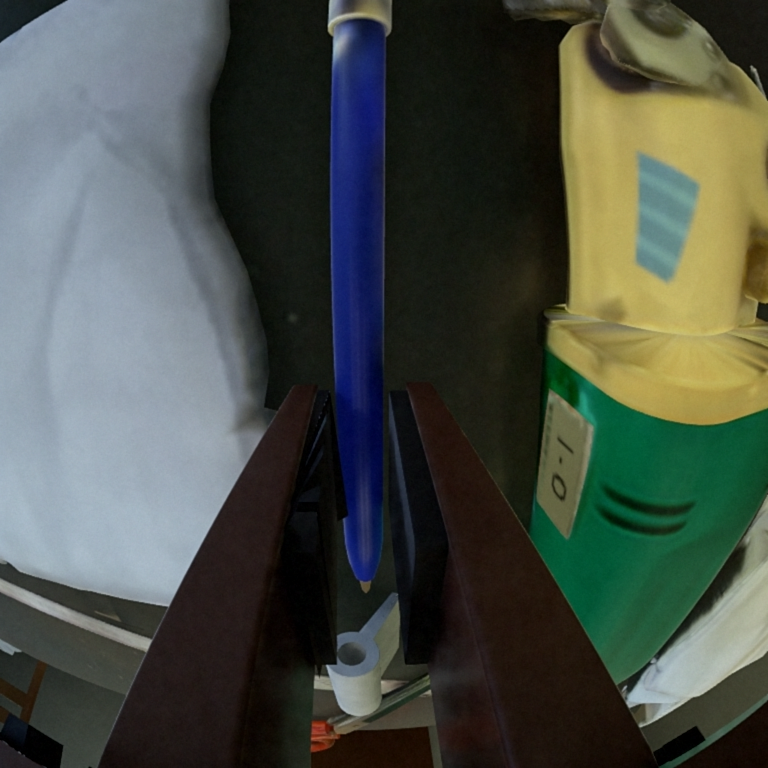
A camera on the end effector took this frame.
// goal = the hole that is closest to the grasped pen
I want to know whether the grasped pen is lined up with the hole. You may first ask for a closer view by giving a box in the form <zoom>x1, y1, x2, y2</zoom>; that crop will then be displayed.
<zoom>270, 490, 460, 680</zoom>
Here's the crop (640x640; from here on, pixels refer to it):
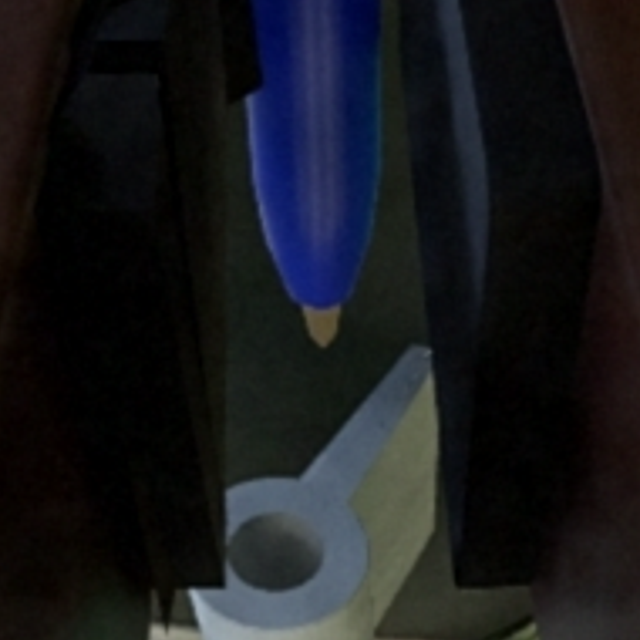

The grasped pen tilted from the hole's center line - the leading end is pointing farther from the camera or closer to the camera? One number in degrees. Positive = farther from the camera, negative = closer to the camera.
0

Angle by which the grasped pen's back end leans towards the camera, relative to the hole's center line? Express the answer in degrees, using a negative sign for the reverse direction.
0

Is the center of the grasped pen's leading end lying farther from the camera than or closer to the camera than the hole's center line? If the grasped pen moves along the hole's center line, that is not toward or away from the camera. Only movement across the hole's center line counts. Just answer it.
farther
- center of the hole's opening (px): (275, 551)
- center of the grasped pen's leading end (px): (323, 347)
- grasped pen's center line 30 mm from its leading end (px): (311, 54)
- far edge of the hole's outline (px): (271, 512)
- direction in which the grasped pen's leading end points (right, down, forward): [0.00, 0.93, 0.38]
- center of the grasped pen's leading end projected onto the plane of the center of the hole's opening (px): (337, 535)
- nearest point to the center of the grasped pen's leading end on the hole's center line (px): (247, 366)
